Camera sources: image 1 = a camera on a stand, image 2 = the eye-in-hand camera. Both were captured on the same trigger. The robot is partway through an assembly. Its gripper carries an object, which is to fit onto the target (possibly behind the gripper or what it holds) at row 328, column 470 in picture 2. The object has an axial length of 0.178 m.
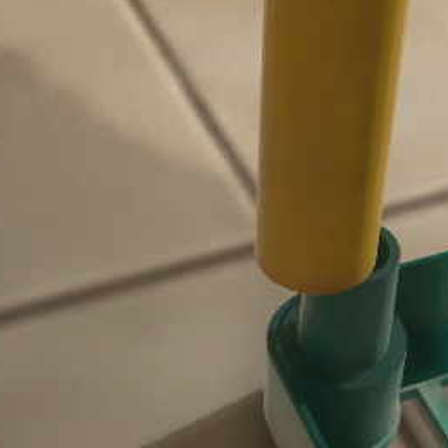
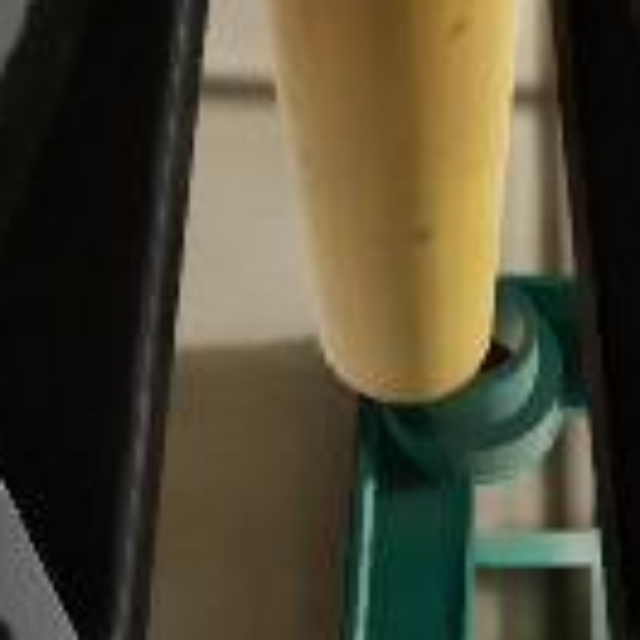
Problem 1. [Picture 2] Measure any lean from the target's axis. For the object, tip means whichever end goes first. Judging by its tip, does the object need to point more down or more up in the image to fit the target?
up
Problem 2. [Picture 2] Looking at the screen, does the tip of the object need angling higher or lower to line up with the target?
Higher
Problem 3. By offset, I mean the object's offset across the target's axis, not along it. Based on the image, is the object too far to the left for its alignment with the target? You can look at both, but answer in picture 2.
Yes
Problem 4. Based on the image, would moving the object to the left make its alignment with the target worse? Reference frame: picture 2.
Yes
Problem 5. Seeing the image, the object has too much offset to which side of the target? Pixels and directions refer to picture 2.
The left
